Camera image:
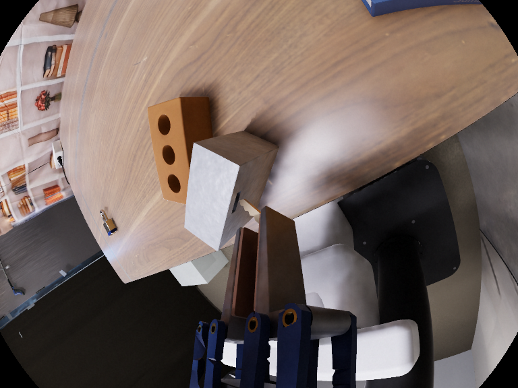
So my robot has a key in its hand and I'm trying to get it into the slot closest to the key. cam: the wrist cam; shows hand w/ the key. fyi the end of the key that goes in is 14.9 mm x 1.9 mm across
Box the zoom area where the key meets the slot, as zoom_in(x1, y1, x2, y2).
zoom_in(200, 140, 300, 240)
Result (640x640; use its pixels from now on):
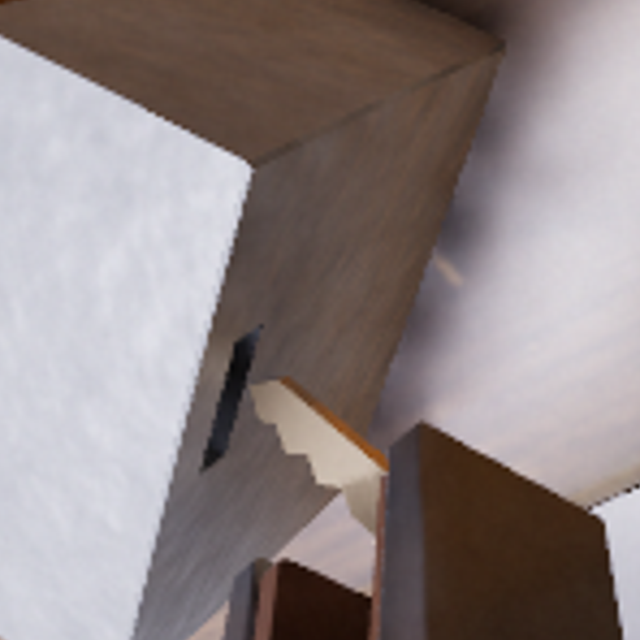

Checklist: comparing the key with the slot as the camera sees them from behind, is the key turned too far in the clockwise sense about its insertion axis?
Yes

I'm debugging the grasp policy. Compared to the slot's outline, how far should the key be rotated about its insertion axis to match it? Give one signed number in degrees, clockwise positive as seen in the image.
-5°

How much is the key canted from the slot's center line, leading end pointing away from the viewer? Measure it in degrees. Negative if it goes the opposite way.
7

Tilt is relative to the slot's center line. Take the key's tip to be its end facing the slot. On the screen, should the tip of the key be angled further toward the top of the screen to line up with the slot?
No

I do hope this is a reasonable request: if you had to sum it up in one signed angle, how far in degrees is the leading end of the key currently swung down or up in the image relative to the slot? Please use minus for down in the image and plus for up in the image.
+11°

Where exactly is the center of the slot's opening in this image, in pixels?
[229, 401]

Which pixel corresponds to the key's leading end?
[254, 382]

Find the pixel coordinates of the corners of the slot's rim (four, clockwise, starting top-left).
[235, 341], [263, 322], [225, 455], [198, 476]

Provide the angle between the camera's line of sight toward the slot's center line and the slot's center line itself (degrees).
71°

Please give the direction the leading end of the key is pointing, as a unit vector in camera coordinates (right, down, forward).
[-0.71, -0.59, 0.39]

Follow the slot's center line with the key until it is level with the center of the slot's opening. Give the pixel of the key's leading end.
[244, 376]

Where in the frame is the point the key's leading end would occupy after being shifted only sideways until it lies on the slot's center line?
[240, 407]

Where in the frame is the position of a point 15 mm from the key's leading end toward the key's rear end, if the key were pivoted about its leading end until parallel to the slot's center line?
[373, 451]
